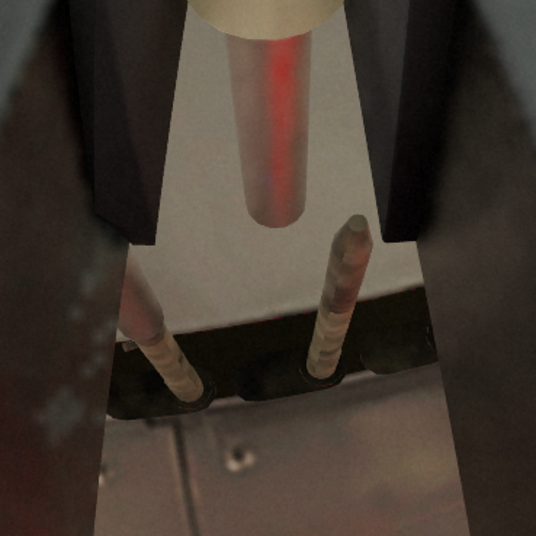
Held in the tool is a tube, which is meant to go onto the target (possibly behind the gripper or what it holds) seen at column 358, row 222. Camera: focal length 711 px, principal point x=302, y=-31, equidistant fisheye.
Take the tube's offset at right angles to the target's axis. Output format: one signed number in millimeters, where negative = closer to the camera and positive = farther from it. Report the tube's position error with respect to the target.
2

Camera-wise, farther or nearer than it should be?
Farther

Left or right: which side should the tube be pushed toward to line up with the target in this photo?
right

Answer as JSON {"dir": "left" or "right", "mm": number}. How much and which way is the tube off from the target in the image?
{"dir": "left", "mm": 17}
